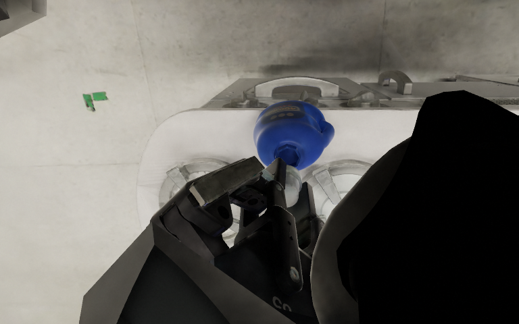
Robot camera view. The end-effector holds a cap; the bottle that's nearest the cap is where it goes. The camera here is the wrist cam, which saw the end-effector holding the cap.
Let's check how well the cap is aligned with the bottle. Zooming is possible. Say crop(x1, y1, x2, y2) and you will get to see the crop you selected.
crop(240, 120, 340, 220)
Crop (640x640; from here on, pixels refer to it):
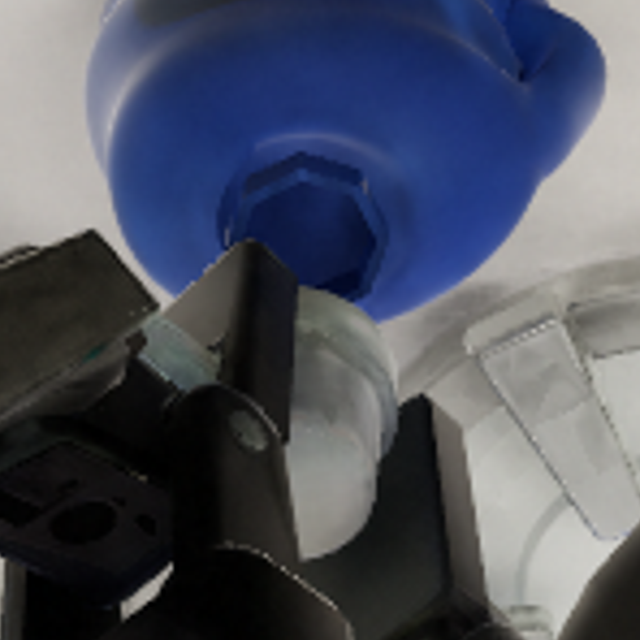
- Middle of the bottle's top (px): [306, 246]
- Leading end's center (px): [291, 373]
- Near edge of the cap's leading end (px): [289, 282]
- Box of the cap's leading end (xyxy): [187, 283, 396, 458]
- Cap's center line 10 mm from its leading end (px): [289, 422]
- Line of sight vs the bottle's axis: 22°
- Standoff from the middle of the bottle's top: 10.7 mm
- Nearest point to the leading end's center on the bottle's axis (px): [307, 281]
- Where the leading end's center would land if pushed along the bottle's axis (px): [290, 335]

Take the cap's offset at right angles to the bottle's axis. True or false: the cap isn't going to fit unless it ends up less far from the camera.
True

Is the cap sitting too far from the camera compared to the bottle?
Yes

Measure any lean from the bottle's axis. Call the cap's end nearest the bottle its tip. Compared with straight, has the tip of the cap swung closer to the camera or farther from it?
closer

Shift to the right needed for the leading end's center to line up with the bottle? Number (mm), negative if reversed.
+2.1

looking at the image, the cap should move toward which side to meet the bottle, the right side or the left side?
the right side
